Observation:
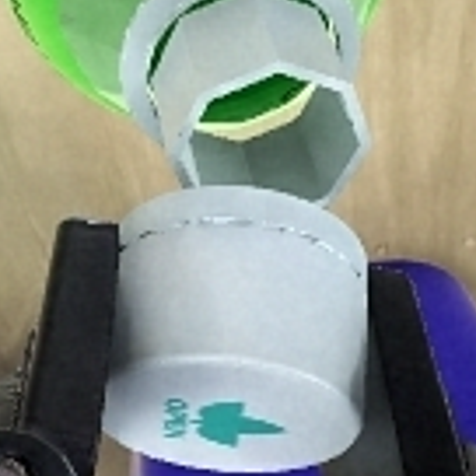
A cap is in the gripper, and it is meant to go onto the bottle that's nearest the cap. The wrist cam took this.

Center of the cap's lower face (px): (237, 259)
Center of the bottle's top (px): (270, 151)
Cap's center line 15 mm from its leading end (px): (227, 375)
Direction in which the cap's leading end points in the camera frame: [0.10, -0.85, 0.52]
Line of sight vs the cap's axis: 58.1°
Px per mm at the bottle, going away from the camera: 6.6
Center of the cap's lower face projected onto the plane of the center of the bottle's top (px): (223, 207)

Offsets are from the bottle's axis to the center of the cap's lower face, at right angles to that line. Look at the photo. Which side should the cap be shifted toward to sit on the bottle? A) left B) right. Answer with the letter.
B

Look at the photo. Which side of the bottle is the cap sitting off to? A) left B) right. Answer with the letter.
A

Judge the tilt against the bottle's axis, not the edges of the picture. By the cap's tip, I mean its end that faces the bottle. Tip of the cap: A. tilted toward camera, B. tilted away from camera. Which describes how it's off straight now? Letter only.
A

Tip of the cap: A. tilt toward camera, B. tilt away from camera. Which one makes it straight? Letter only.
B

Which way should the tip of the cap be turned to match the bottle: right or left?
Left

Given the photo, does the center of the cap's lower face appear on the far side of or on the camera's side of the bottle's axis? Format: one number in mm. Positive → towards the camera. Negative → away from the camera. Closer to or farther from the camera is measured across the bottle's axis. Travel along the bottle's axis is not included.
-6

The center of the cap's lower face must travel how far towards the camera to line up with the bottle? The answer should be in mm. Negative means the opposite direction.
6
